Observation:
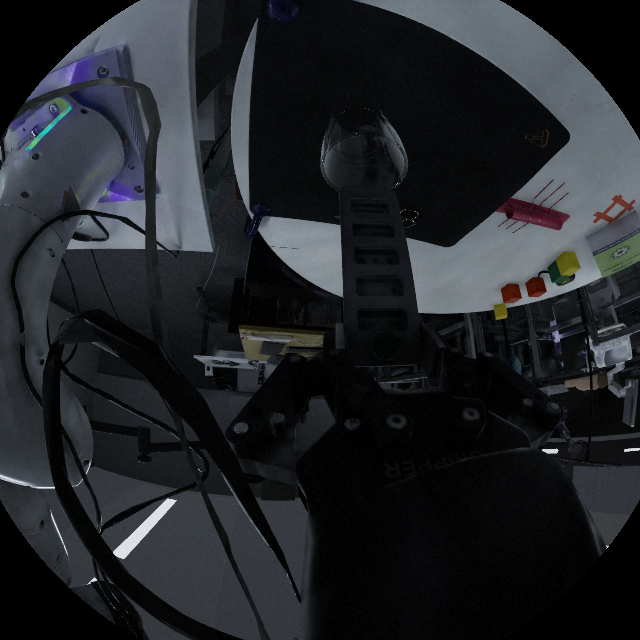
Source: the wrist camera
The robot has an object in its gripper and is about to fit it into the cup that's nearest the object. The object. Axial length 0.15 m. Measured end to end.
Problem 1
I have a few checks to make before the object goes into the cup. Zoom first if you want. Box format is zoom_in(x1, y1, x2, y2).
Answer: zoom_in(190, 80, 570, 460)
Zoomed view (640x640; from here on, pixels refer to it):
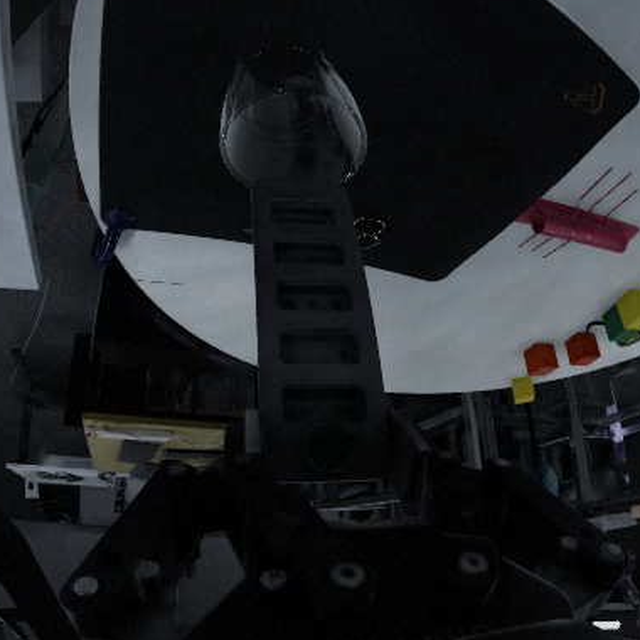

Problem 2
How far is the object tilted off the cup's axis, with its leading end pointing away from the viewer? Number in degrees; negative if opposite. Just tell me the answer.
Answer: 1

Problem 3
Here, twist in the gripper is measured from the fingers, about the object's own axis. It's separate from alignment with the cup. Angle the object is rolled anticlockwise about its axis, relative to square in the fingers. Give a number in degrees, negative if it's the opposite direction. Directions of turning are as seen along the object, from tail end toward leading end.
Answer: -3

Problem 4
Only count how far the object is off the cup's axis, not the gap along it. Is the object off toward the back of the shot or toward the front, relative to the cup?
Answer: Toward the back

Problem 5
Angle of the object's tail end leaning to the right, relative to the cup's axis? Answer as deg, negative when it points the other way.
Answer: 0

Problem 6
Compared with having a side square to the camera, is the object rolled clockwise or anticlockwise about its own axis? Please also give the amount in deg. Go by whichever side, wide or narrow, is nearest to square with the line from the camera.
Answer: 14° clockwise

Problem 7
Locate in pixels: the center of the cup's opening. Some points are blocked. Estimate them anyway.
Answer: (294, 148)

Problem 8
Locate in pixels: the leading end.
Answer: (297, 182)

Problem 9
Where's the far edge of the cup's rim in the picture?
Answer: (301, 194)

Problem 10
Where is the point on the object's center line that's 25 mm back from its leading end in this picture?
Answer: (303, 215)

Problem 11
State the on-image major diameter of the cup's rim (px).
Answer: 136

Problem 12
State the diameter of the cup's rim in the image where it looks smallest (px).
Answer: 100

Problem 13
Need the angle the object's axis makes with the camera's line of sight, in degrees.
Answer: 43

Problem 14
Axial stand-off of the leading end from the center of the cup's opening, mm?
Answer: 17.1 mm

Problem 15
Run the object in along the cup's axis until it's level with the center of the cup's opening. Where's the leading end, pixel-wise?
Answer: (294, 161)

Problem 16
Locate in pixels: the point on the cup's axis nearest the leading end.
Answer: (297, 168)

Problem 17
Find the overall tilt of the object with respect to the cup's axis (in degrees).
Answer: 1
